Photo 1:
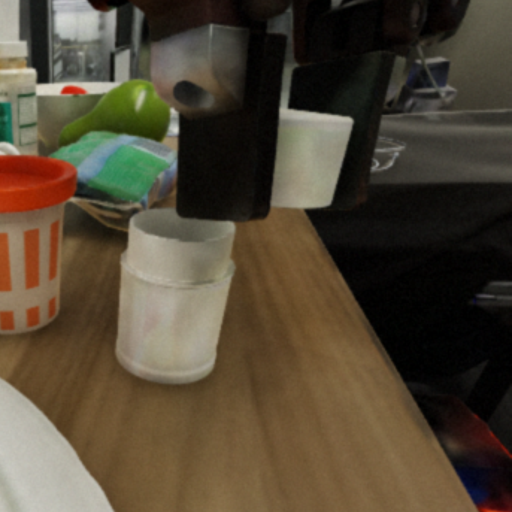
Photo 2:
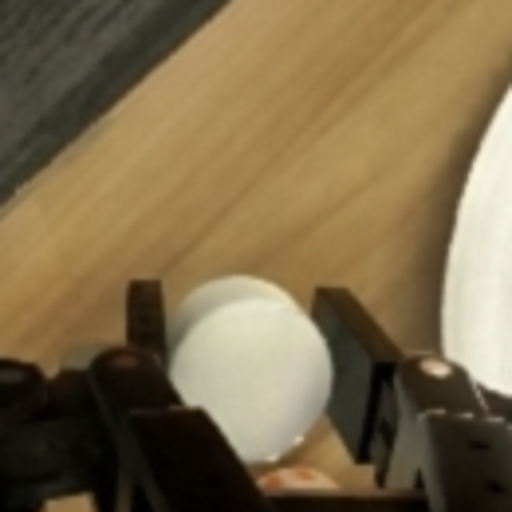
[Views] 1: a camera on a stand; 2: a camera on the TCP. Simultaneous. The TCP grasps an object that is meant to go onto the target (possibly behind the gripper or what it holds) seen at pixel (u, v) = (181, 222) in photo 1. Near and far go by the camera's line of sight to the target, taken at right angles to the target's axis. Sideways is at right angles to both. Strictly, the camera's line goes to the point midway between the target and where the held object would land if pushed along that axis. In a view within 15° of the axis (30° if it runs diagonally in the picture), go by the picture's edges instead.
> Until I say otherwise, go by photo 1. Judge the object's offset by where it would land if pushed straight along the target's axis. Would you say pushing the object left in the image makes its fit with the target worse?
No
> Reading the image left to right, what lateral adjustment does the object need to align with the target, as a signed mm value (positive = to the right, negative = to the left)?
-18.9 mm
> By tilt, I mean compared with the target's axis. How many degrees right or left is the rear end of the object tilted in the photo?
2° right.
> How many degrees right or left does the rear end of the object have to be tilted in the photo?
2° left.
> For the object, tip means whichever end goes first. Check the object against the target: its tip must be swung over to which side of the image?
Right
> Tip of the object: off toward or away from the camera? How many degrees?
Toward, 7°
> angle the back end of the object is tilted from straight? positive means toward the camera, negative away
-7°
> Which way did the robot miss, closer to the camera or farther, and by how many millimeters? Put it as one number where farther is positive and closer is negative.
-3.2 mm
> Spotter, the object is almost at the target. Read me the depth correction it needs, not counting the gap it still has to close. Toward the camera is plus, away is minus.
-3.2 mm
